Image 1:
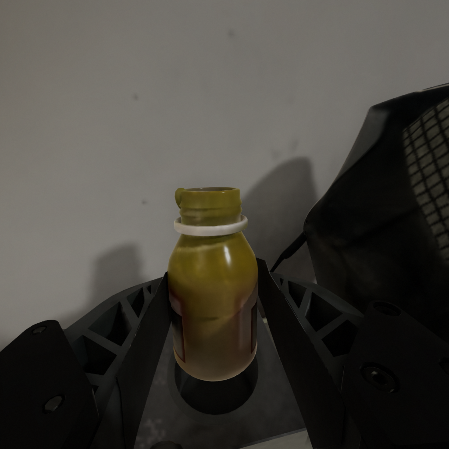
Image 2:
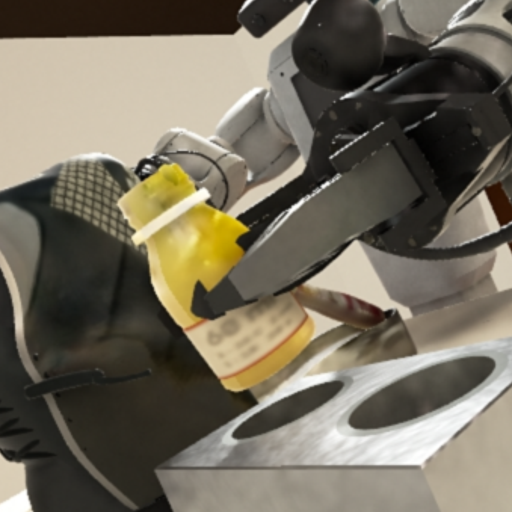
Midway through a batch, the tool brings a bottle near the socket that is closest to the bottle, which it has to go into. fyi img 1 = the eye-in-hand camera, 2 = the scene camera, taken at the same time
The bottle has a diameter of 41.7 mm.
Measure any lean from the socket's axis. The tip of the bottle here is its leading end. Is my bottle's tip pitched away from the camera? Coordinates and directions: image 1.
No.

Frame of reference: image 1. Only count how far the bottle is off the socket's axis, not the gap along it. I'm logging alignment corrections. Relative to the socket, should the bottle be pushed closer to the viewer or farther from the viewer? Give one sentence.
It should be pushed farther from the viewer.

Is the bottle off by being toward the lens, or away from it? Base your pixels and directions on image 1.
Toward the lens, 2.9 mm.

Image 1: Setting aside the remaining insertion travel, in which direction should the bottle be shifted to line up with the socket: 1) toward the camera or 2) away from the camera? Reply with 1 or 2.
2
